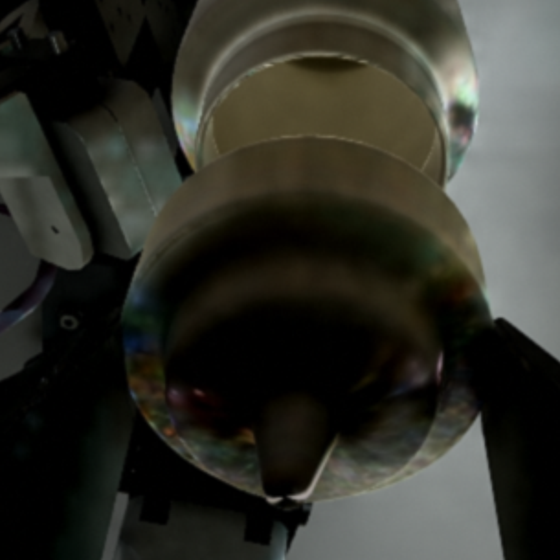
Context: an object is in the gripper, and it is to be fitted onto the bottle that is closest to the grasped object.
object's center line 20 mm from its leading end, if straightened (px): (306, 369)
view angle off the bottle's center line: 31 degrees
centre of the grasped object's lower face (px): (310, 288)
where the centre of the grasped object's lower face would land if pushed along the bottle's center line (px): (316, 183)
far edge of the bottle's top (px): (315, 272)
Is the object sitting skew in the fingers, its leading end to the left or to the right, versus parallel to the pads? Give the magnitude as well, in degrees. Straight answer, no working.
0 degrees
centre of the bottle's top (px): (321, 169)
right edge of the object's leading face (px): (481, 299)
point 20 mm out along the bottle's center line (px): (318, 224)
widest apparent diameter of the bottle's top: 256 px
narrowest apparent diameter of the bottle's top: 220 px
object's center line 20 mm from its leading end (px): (305, 360)
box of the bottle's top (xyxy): [194, 49, 450, 271]
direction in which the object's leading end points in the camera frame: [0.05, -0.46, 0.89]
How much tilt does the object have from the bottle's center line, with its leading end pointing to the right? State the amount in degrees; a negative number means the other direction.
0
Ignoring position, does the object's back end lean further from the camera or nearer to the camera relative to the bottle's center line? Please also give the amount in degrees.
nearer, 5 degrees
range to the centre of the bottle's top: 18.2 cm
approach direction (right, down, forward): [0.05, -0.53, 0.84]
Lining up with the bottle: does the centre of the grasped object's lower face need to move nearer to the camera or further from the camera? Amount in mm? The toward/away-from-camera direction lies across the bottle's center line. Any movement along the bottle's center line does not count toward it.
nearer, 3.4 mm
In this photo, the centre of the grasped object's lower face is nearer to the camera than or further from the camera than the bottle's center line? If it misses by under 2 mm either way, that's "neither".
further
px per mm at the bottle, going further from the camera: 4.2
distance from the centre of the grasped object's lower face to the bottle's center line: 3.5 mm
